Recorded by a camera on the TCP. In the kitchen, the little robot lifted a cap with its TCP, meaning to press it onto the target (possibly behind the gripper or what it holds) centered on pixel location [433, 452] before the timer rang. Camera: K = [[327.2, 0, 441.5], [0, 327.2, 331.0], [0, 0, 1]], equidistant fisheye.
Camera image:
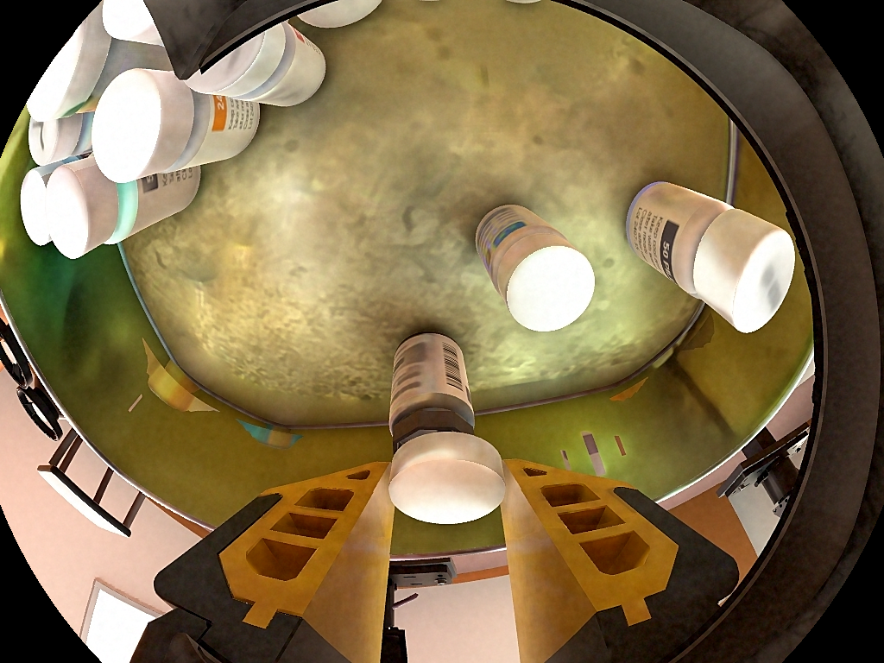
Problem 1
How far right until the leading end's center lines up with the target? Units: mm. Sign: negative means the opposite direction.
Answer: -3.8

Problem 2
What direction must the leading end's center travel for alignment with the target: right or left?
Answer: left

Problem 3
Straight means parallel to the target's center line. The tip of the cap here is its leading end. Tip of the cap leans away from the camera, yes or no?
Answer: Yes

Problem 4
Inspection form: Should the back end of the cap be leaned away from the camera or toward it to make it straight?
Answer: The back end should be leaned 6° away from the camera.

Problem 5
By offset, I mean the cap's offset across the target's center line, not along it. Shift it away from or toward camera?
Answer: Away

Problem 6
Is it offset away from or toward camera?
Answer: Toward

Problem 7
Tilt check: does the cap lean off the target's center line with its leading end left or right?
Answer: right

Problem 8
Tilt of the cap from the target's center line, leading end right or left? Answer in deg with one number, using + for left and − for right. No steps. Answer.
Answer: -3
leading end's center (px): (446, 468)
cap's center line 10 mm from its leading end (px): (447, 495)
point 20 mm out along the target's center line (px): (436, 507)
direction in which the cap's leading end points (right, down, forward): [0.00, -0.46, 0.89]
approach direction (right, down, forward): [-0.06, -0.54, 0.84]
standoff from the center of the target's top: 7.9 mm
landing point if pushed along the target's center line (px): (445, 448)
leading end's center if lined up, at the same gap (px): (434, 472)
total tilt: 7°
